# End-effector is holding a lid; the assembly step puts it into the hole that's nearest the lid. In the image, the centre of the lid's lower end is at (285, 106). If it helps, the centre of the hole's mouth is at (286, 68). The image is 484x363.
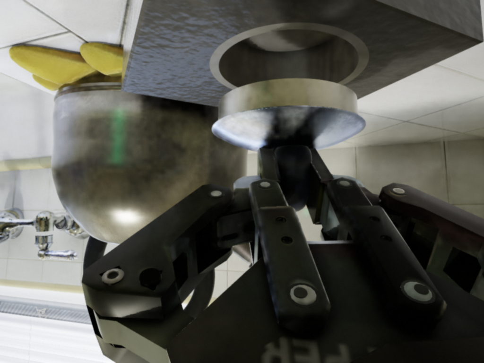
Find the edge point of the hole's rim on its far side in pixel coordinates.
(286, 94)

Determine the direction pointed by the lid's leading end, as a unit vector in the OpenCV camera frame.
[0.00, -0.99, 0.11]

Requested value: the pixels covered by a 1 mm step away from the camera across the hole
0.8

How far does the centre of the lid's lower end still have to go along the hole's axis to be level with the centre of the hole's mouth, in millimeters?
27.1 mm

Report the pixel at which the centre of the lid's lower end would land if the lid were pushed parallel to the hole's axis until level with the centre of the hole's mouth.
(285, 55)

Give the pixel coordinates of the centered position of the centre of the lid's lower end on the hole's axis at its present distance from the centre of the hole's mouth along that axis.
(287, 115)

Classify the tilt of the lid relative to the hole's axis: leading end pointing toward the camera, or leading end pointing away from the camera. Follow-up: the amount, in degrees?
toward, 1°

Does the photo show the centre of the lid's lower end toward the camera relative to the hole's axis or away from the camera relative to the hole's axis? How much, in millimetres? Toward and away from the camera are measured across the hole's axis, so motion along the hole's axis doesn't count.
toward, 14.6 mm
